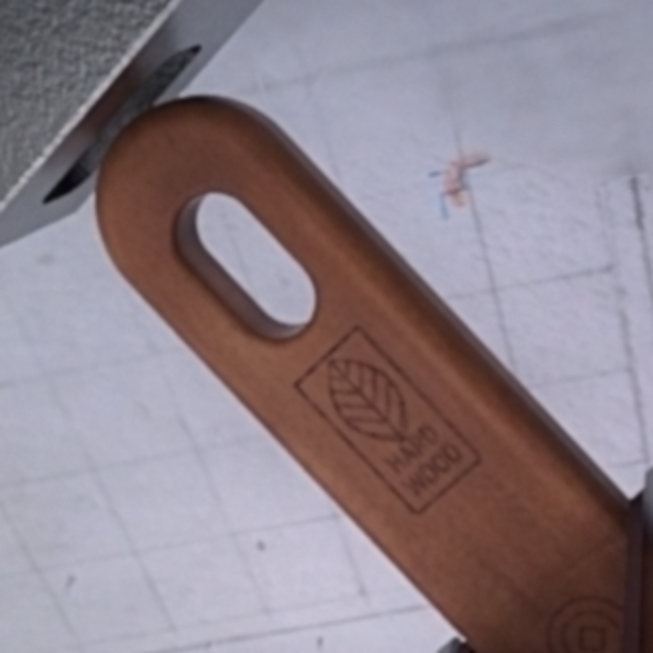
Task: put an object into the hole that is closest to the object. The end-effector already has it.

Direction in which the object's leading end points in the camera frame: [-0.68, -0.73, -0.04]
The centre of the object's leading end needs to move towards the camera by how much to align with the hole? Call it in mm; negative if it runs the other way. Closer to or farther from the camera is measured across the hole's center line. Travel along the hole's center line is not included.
2
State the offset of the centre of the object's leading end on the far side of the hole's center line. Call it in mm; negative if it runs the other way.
2
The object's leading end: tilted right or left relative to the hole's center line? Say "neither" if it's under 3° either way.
neither
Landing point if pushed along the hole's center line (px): [127, 124]
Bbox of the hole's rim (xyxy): [33, 40, 210, 210]
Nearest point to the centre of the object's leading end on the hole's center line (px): [121, 127]
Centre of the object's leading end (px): [128, 125]
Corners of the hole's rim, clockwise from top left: [167, 55], [210, 40], [79, 189], [33, 210]
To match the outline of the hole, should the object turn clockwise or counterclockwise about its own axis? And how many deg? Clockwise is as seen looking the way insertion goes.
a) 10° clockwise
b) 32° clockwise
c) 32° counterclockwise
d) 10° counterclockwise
d
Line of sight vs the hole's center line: 78°
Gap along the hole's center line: 0 mm
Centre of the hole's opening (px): [120, 126]
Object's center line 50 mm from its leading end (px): [431, 449]
